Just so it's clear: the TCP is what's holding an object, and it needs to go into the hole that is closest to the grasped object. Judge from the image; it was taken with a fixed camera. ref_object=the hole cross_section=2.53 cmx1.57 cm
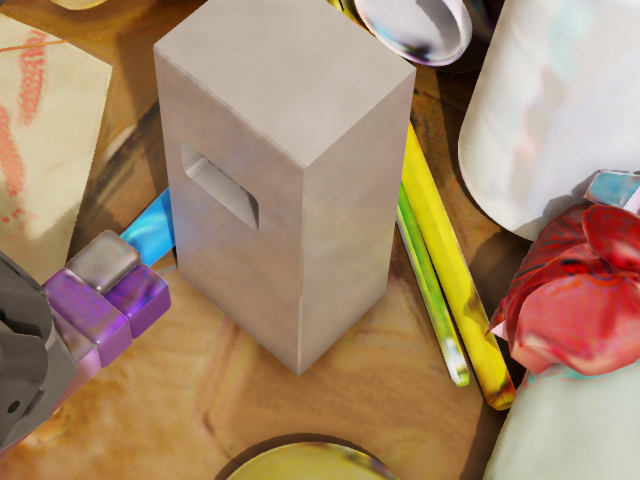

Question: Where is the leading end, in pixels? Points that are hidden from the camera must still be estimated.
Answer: (142, 263)
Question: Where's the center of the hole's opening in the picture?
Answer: (219, 185)
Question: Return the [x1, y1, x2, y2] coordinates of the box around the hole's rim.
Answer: [179, 136, 259, 234]
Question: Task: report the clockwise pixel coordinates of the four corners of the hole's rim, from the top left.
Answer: (179, 136), (258, 200), (259, 234), (183, 172)
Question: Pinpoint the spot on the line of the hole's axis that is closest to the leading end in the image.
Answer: (140, 255)
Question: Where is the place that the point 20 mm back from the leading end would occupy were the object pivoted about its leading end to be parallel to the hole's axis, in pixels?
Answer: (78, 320)
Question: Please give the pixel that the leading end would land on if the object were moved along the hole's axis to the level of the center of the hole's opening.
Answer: (221, 193)
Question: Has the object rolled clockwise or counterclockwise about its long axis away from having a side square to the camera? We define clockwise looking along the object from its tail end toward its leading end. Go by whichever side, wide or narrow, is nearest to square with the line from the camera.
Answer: Counterclockwise
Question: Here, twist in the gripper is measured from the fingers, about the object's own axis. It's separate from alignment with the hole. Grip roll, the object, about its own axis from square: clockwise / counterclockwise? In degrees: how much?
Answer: 0°
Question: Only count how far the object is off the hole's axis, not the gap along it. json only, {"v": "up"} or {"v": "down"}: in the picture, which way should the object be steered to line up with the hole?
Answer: {"v": "up"}
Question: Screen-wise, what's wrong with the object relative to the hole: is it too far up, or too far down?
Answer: It's too far down on the screen.
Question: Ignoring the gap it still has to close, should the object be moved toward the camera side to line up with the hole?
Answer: Yes
